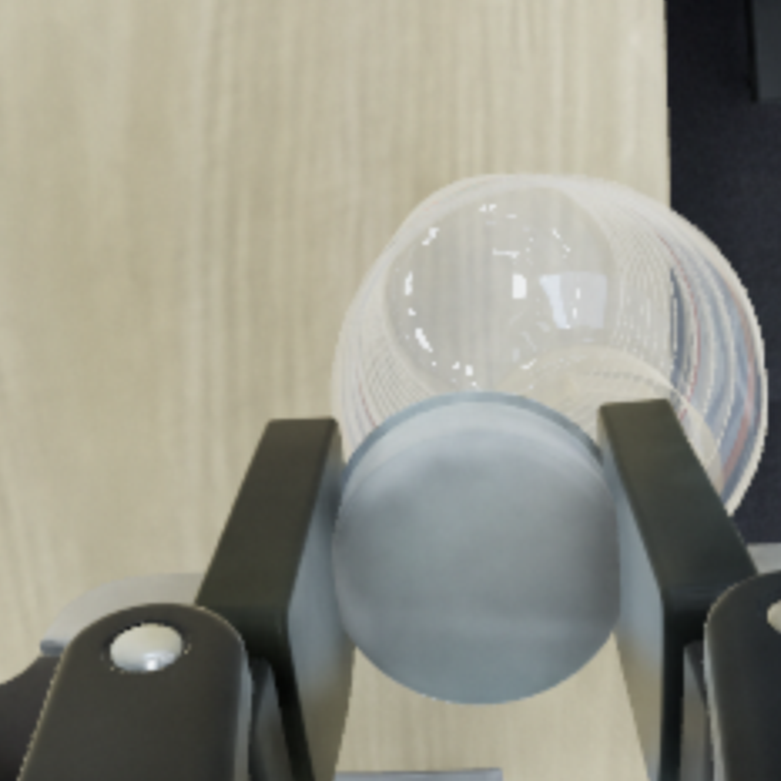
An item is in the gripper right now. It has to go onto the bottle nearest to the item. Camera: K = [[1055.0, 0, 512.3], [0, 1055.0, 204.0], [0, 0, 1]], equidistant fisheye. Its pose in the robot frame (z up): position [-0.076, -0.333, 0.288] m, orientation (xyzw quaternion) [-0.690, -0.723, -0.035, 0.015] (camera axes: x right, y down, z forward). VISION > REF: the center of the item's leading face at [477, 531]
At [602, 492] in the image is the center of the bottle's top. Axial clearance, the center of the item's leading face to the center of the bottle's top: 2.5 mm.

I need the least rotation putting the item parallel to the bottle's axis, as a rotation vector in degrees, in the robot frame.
[-1, -1, 0]
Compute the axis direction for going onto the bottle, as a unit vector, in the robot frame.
[0.00, 0.00, -1.00]
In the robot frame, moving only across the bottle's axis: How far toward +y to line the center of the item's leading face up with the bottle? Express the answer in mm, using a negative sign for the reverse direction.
13
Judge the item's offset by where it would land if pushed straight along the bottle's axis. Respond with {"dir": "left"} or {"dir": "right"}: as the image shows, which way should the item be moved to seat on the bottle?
{"dir": "right"}
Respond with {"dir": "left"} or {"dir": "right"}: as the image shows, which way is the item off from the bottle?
{"dir": "left"}
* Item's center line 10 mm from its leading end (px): [480, 570]
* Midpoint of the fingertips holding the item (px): [478, 501]
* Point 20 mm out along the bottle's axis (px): [639, 563]
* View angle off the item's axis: 20°
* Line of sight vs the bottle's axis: 20°
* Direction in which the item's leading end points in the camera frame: [-0.05, -0.05, 1.00]
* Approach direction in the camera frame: [-0.07, -0.03, 1.00]
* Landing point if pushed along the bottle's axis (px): [477, 523]
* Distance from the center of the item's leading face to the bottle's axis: 13 mm
